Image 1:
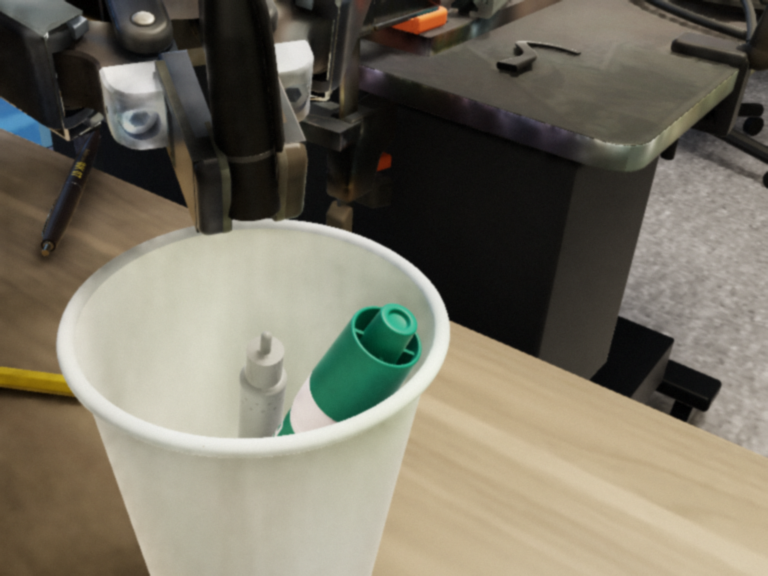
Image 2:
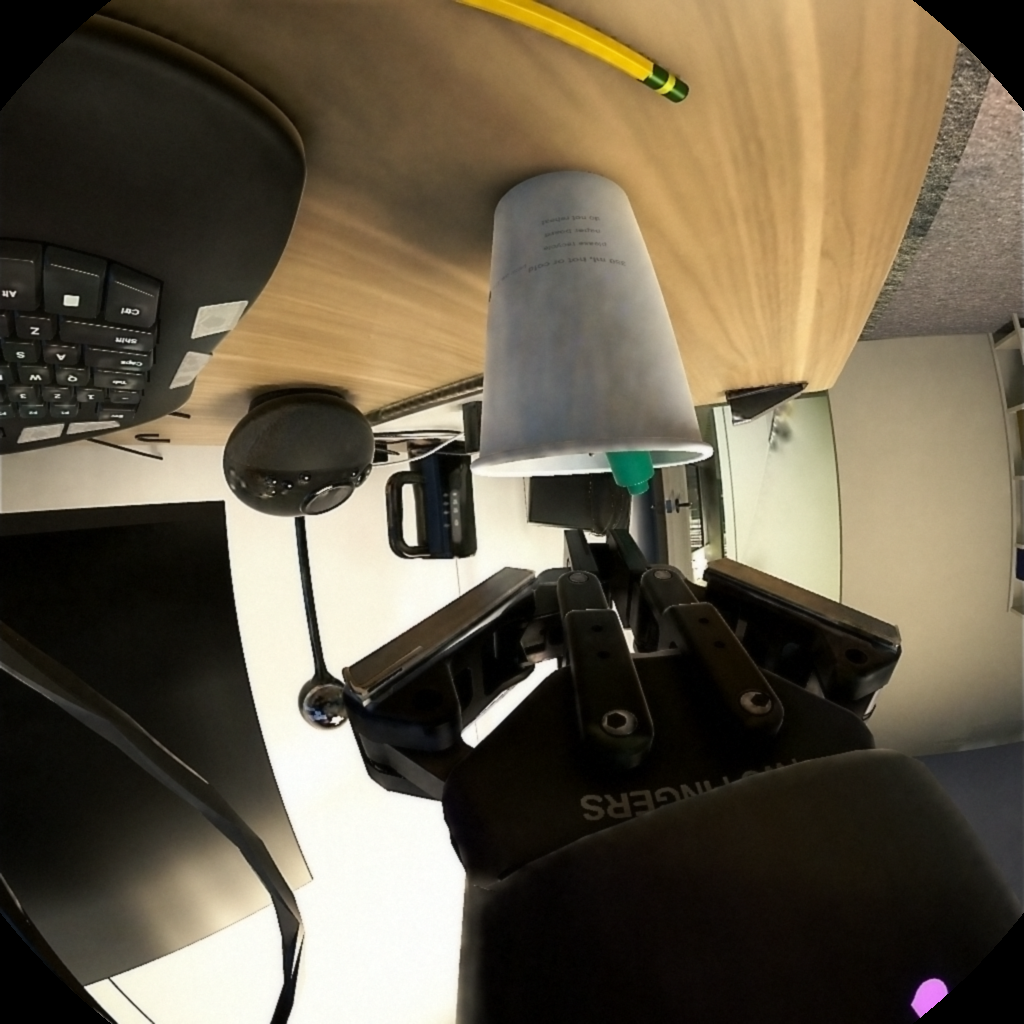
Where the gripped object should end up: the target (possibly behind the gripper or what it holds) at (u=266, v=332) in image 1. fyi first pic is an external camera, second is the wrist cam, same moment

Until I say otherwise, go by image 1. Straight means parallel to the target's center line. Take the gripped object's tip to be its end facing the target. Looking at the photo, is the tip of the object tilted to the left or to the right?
To the right.
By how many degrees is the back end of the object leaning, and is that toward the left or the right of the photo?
5°, toward the left.
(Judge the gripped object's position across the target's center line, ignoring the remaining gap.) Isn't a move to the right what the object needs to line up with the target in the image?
Yes
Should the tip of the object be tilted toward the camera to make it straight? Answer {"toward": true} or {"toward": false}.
{"toward": false}
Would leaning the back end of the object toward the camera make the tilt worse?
No
